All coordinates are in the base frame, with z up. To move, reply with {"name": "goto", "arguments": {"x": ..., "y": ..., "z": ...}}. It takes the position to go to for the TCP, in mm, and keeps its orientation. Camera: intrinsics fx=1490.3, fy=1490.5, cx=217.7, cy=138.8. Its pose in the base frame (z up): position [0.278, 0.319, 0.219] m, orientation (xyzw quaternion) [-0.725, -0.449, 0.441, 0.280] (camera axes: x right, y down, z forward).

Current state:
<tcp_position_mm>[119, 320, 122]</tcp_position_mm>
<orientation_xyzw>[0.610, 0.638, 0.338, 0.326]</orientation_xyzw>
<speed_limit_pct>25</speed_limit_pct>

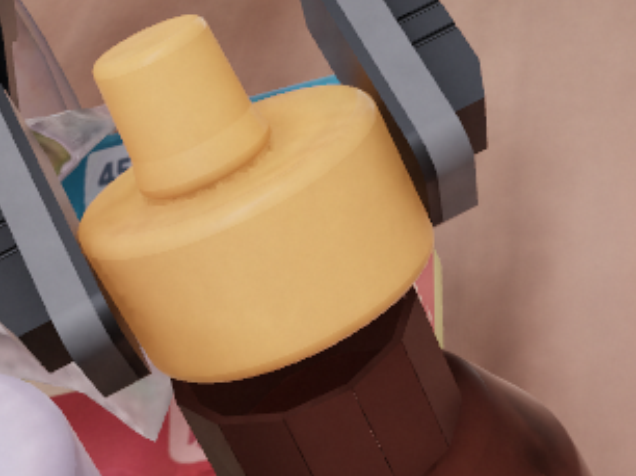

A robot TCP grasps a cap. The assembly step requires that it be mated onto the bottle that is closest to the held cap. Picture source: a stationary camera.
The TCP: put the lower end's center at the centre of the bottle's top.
{"name": "goto", "arguments": {"x": 116, "y": 318, "z": 116}}
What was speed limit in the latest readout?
25%
